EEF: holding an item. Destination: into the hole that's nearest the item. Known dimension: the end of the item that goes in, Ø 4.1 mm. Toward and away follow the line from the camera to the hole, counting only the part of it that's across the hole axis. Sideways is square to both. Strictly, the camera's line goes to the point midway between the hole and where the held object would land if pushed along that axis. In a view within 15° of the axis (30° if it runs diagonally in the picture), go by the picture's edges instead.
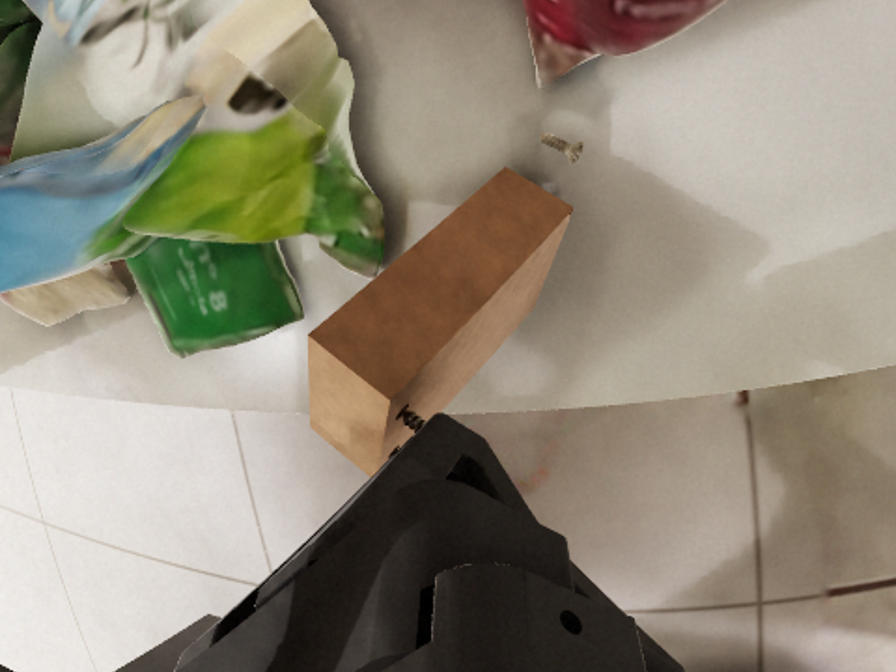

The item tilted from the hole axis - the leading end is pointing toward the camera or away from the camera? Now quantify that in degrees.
0°
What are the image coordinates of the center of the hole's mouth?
(402, 411)
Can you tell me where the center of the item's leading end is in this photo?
(403, 413)
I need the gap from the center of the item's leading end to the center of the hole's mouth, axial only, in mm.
0.9 mm
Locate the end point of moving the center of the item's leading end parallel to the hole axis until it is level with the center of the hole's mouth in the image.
(400, 411)
